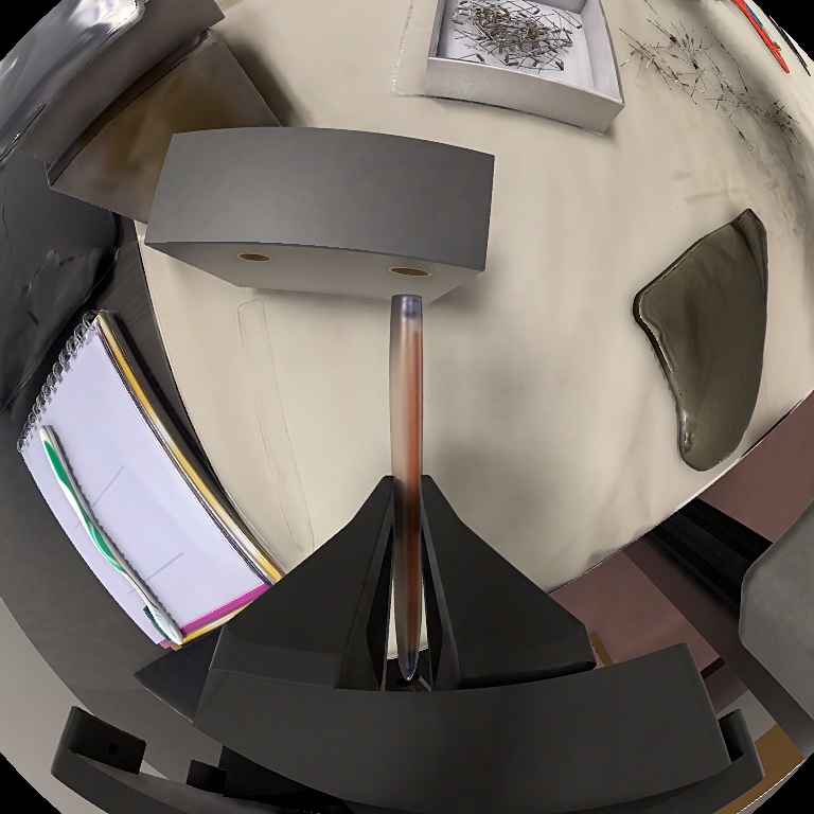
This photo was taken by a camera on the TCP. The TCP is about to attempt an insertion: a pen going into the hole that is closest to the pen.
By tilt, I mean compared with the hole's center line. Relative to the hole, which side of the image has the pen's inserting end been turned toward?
Left

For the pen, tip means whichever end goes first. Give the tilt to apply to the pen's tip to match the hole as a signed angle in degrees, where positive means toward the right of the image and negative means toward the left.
+7°

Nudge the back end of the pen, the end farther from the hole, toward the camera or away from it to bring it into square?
Away from it

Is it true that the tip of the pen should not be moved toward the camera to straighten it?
No
